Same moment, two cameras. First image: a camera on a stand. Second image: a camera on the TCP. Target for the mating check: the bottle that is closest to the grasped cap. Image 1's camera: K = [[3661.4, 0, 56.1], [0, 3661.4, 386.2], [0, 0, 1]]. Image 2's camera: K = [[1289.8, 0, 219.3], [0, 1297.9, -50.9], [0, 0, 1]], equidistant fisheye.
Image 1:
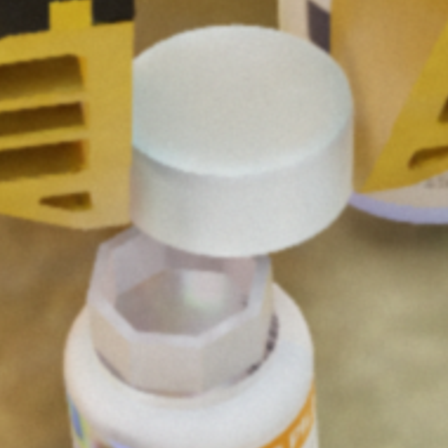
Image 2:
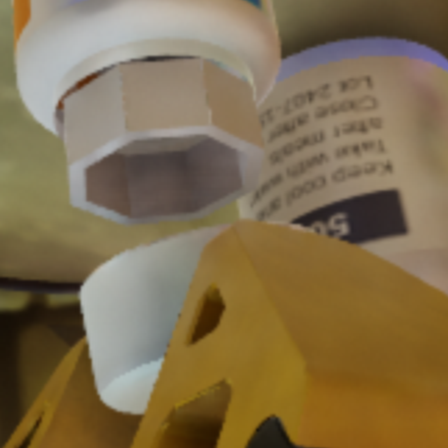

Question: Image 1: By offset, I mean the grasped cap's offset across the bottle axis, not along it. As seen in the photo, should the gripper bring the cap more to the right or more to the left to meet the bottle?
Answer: It should bring it more to the left.
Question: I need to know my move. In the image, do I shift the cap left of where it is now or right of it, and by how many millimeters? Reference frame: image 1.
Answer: Left of it, 6.1 mm
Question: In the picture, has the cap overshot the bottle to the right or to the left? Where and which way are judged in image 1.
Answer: It has overshot to the right.
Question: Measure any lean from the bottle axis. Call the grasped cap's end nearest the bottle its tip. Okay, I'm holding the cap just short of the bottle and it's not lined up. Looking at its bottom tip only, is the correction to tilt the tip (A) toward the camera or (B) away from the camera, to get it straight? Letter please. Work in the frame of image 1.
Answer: B
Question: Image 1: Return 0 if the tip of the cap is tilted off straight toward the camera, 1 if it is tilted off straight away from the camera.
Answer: 0
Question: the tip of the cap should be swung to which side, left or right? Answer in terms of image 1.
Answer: right
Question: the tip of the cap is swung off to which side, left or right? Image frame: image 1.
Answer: left
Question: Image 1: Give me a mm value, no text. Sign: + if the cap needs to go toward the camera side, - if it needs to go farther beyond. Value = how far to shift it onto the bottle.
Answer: 7.9
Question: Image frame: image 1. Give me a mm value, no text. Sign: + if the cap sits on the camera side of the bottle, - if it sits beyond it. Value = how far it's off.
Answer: -7.9
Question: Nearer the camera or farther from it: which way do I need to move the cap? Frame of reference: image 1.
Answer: Nearer the camera.
